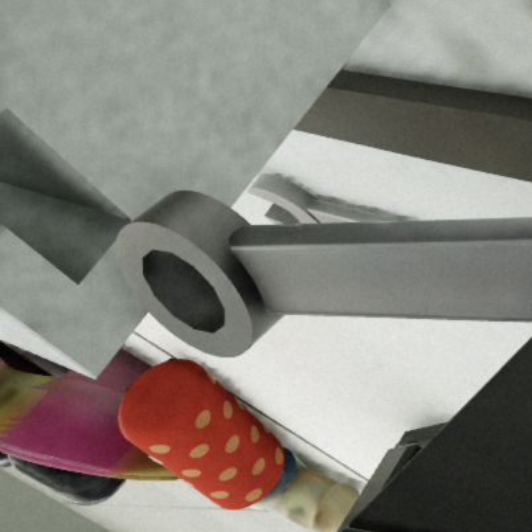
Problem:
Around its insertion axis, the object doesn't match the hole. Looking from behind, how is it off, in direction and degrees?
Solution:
Clockwise by 18°
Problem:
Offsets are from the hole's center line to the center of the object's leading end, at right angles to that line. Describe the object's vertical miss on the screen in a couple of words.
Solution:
Too far down
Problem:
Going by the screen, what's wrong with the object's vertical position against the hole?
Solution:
It's low
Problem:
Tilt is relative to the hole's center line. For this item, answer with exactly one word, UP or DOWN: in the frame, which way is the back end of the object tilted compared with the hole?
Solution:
UP
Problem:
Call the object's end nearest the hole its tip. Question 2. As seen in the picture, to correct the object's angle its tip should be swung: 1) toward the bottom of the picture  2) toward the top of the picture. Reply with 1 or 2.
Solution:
2
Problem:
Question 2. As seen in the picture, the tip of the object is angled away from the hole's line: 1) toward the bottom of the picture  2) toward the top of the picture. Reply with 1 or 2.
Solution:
1
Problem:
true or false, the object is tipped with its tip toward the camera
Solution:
false
